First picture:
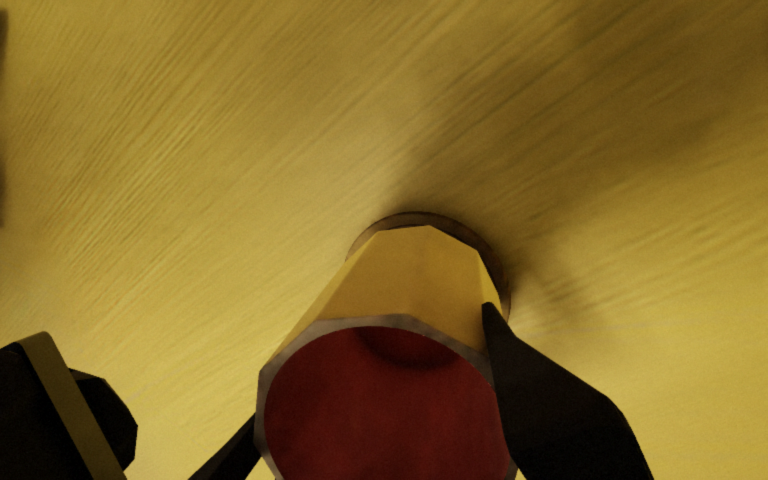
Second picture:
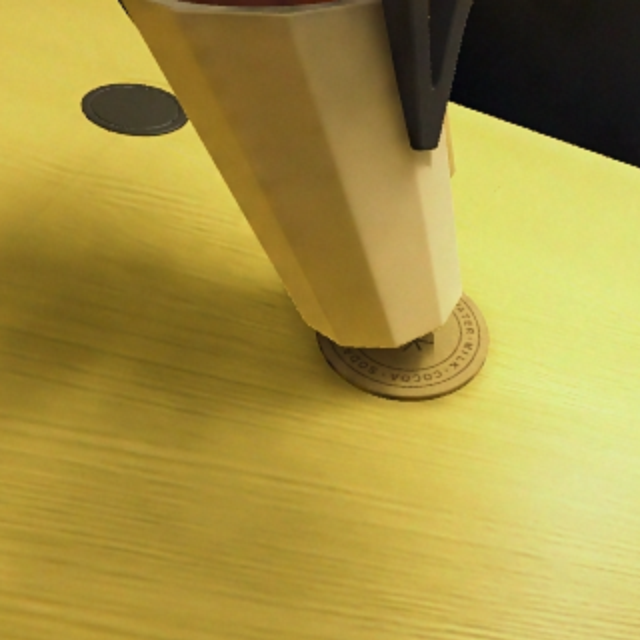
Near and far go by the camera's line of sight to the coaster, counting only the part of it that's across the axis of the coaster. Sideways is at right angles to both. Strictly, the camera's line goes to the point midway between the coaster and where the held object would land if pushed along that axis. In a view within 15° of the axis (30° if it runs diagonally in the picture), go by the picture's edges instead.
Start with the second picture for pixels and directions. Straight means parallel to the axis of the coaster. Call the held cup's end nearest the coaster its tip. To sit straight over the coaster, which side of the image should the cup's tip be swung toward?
Left

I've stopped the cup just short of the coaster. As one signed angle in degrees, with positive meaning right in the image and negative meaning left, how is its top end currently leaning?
-10°

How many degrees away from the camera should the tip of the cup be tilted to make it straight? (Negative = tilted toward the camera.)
6°

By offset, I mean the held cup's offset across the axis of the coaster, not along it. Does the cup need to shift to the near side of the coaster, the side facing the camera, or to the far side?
far

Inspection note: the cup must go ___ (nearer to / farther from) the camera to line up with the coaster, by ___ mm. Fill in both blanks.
Farther from, 2.3 mm

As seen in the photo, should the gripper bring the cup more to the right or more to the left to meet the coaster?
It should bring it more to the right.
